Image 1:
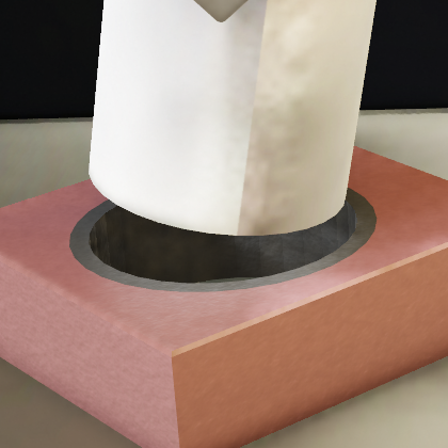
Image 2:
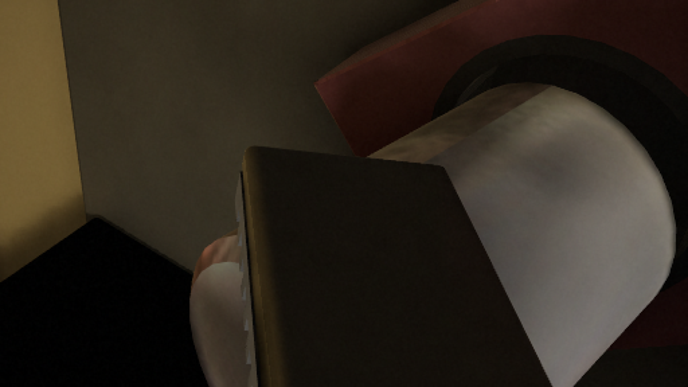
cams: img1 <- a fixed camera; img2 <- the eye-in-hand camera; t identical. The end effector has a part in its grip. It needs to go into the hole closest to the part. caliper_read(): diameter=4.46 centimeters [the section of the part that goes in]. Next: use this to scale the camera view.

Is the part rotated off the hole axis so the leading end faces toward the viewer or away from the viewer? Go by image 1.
Away
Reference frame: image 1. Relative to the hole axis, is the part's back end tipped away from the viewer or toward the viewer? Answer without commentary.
Toward
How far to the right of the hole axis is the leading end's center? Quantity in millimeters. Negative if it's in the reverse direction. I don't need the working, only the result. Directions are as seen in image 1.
-0.4
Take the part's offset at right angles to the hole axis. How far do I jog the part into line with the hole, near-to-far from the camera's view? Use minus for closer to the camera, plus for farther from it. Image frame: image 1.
-1.0 mm
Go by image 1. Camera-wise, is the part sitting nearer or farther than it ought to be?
farther
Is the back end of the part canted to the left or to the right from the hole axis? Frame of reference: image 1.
Right
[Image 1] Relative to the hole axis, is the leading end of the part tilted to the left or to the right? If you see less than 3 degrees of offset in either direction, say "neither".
Left
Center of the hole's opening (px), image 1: (223, 226)
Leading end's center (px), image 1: (217, 185)
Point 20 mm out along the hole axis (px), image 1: (214, 117)
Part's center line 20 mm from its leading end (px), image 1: (230, 77)
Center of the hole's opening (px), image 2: (562, 178)
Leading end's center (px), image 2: (549, 205)
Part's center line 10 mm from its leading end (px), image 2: (516, 231)
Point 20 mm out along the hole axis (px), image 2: (518, 240)
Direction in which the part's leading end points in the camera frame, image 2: [0.69, -0.41, 0.60]
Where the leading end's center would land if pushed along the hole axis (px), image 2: (564, 184)
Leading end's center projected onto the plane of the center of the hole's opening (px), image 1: (220, 224)
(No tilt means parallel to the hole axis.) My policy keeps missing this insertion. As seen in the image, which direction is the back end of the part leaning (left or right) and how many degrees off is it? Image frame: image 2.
Left, 11 degrees
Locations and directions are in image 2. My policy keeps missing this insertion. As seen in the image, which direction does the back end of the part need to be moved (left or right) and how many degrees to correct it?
Right, 11 degrees
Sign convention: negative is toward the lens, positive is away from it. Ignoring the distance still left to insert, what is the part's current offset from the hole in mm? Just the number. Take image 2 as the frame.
0.8
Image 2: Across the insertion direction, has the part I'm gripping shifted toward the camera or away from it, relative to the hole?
It has shifted away from the camera.
